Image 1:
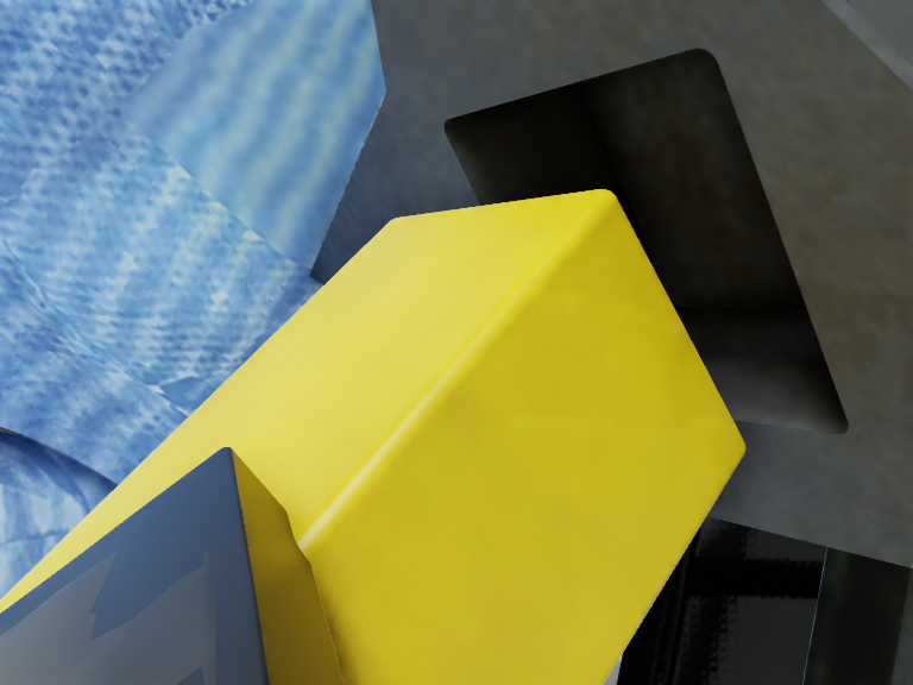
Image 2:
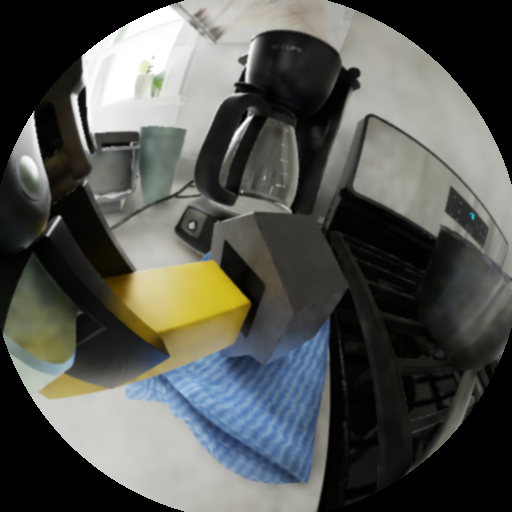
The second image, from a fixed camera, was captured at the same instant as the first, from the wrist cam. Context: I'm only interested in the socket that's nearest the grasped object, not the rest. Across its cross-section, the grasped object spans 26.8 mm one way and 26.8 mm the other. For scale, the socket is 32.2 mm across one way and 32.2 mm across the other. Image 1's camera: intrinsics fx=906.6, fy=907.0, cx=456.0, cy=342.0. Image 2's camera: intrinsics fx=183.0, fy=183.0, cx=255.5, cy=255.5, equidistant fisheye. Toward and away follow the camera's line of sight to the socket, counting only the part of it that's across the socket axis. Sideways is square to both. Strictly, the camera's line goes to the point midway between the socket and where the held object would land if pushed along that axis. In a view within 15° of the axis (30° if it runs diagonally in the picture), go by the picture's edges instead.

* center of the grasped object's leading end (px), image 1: (563, 324)
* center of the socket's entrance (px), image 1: (625, 263)
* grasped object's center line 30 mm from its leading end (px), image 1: (341, 597)
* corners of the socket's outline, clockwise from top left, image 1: (439, 121), (711, 43), (853, 436), (574, 397)
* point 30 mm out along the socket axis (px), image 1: (366, 481)
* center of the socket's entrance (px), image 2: (234, 289)
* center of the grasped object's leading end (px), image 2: (223, 303)
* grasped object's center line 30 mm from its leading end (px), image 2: (153, 323)
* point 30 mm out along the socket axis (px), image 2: (164, 304)
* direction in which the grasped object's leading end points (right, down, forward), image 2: [0.72, -0.11, 0.69]
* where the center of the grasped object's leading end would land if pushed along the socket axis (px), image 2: (236, 299)
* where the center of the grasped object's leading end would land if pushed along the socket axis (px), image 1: (605, 288)
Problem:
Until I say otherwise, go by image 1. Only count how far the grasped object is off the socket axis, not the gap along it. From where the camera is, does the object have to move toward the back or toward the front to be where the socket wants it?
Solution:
front
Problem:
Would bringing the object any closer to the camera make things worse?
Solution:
No
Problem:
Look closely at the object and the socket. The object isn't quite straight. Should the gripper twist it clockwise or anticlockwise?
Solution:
anticlockwise
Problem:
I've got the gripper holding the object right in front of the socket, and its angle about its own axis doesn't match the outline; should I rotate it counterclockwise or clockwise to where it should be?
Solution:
Rotate it 2° counterclockwise.
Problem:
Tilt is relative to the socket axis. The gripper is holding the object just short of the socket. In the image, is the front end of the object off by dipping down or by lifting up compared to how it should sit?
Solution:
up
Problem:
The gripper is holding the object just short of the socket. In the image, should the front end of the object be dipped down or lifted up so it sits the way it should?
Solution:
down
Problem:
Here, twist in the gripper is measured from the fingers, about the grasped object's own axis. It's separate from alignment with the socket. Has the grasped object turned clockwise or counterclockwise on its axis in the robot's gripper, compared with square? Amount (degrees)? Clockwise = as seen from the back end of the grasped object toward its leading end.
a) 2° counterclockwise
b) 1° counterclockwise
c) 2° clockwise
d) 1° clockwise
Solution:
c
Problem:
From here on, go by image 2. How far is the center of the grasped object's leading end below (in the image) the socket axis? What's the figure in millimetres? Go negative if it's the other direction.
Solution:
4.4
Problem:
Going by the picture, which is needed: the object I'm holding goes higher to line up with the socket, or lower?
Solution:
higher
